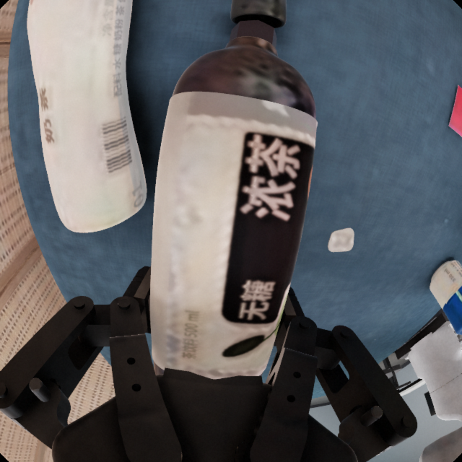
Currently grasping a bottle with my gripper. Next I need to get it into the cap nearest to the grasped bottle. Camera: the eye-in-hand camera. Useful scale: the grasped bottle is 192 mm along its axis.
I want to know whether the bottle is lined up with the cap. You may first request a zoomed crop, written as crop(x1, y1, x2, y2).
crop(140, 0, 370, 230)
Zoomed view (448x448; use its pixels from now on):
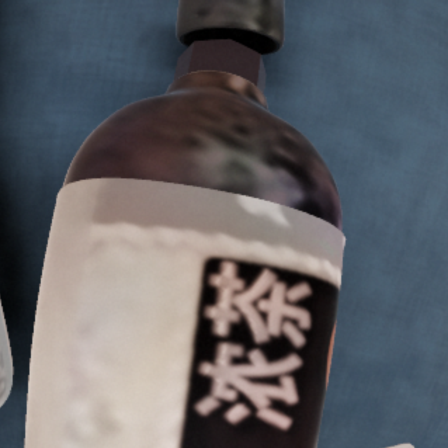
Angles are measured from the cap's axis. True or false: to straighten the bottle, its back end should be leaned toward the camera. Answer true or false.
false
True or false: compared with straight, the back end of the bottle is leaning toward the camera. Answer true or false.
true
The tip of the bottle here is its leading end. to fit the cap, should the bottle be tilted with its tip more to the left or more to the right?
left
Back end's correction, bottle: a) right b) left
a
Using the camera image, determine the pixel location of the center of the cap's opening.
[229, 42]
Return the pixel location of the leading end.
[222, 65]
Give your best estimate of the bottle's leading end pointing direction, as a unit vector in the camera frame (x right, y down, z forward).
[0.14, -0.97, -0.20]
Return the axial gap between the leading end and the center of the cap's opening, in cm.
0.73
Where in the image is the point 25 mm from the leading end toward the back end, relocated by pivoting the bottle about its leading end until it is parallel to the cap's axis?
[217, 149]
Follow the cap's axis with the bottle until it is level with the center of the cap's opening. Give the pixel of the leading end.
[223, 42]
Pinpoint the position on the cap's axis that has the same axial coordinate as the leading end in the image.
[228, 65]
